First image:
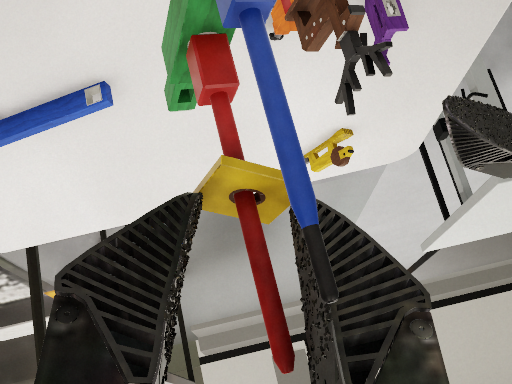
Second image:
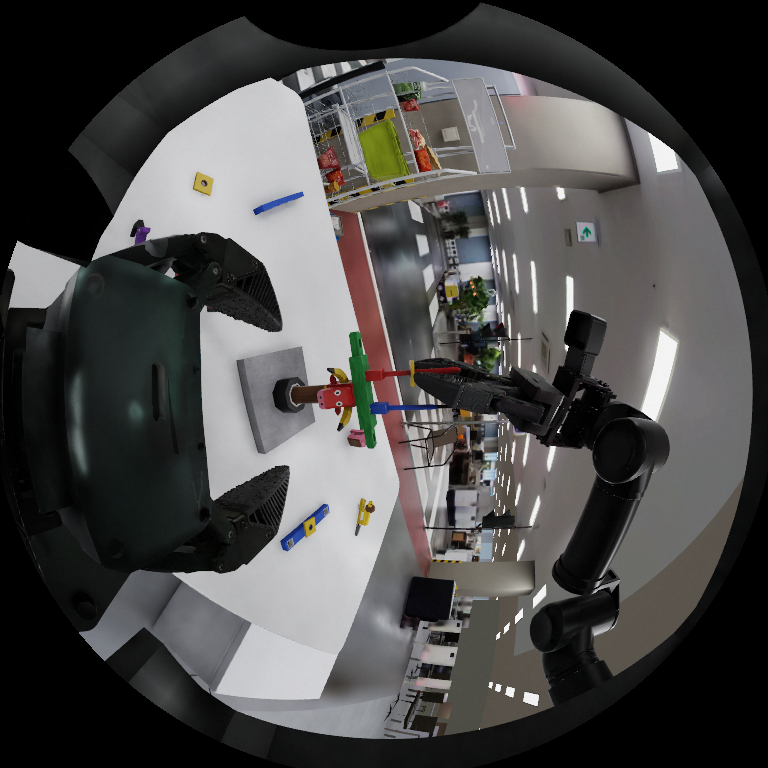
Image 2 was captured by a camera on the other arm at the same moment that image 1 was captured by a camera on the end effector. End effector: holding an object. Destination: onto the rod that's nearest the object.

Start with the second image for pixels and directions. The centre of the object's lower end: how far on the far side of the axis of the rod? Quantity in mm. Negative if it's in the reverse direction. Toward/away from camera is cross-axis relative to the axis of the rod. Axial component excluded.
-1.6
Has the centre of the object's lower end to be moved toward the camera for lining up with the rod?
No
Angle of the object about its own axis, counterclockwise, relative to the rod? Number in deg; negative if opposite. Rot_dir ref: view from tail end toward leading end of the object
-11
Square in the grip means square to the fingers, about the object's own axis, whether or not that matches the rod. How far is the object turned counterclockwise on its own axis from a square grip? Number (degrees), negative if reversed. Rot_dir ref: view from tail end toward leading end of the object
-19
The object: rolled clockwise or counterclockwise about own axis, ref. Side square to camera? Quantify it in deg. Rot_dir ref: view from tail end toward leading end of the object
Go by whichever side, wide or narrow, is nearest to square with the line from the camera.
Counterclockwise, 1°
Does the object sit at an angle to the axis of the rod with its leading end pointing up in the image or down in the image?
Up
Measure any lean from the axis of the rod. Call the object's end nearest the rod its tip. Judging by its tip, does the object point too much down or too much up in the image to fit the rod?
up
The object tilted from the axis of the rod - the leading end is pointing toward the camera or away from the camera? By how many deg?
Toward, 18°
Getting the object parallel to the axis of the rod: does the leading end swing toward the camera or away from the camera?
Away
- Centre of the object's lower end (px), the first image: [247, 187]
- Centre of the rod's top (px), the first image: [218, 96]
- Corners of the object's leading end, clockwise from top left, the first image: [221, 153], [311, 177], [269, 215], [188, 197]
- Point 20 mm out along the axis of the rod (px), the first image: [233, 152]
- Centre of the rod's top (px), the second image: [383, 374]
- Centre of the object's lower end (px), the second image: [410, 373]
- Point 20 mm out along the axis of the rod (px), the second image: [400, 373]
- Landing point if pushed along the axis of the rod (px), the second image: [382, 374]
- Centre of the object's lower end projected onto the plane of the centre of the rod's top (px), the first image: [224, 95]
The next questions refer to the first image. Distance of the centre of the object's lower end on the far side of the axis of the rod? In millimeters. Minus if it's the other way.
+0.5
